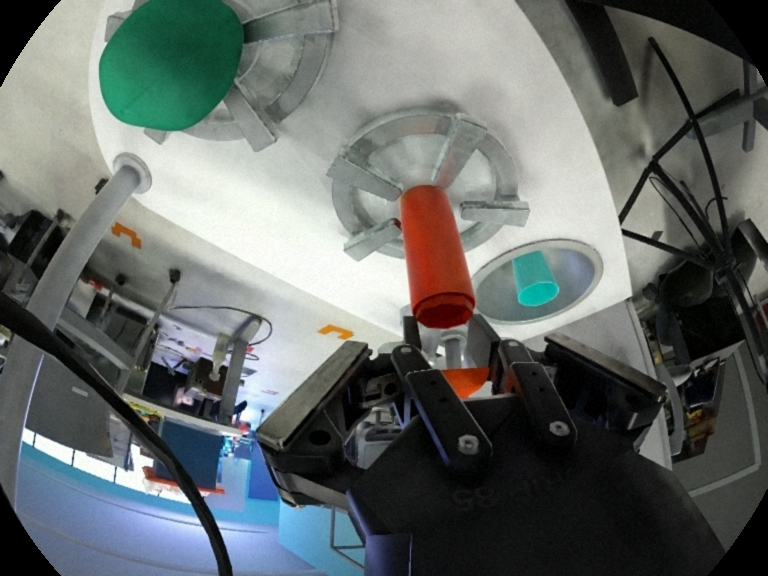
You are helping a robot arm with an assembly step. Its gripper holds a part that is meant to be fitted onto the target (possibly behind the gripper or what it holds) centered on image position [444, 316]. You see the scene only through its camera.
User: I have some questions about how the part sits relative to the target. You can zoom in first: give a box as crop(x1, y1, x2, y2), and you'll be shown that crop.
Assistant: crop(380, 290, 510, 420)
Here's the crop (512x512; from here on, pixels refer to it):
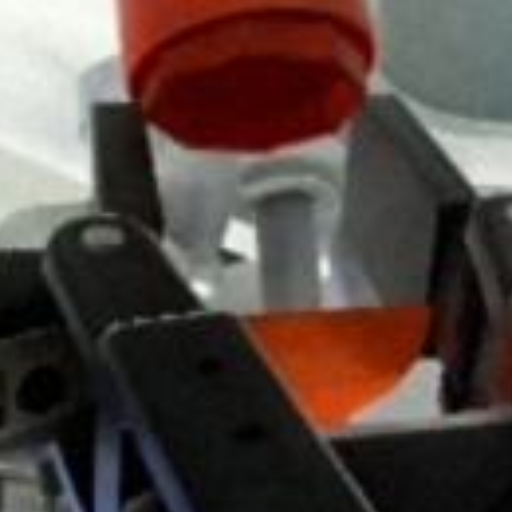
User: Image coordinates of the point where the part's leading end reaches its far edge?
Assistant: [285, 320]
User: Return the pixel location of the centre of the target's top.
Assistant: [255, 105]
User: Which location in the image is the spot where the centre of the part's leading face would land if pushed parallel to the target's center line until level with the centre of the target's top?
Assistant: [268, 106]
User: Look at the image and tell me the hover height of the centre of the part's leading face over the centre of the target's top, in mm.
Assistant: 28.4 mm
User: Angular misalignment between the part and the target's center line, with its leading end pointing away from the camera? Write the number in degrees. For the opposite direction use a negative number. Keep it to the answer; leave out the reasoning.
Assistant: -15.4
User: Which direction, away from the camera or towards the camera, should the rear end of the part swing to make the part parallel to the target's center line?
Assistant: Towards
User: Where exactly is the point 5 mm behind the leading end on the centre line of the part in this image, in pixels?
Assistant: [285, 355]
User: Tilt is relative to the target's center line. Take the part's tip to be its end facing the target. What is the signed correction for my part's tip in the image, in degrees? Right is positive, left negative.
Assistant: -2.2°
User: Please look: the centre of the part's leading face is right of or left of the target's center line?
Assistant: Right
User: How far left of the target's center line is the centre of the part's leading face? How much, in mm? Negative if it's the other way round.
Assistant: -1.7
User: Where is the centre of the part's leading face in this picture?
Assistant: [284, 314]
